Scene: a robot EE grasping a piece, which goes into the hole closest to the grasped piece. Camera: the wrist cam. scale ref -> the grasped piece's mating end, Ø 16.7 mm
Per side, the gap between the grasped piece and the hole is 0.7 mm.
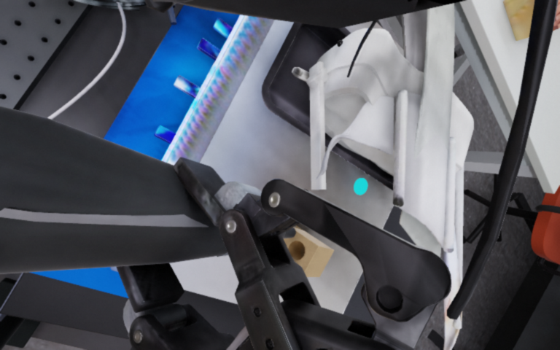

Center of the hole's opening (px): [296, 250]
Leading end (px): [290, 232]
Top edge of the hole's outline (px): [298, 240]
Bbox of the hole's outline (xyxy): [288, 240, 305, 260]
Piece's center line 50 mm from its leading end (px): [262, 228]
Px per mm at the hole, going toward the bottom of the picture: 1.1
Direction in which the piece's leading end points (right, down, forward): [0.47, 0.25, 0.85]
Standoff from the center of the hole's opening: 15.7 mm
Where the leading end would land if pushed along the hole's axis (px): [298, 234]
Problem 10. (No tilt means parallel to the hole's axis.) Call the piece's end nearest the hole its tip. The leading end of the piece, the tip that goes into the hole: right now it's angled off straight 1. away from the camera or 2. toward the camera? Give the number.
1
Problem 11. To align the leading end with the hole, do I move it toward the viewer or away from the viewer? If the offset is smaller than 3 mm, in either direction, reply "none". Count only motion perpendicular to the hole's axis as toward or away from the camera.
none
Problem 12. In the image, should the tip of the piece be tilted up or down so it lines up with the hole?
down
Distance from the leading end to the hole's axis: 14.9 mm
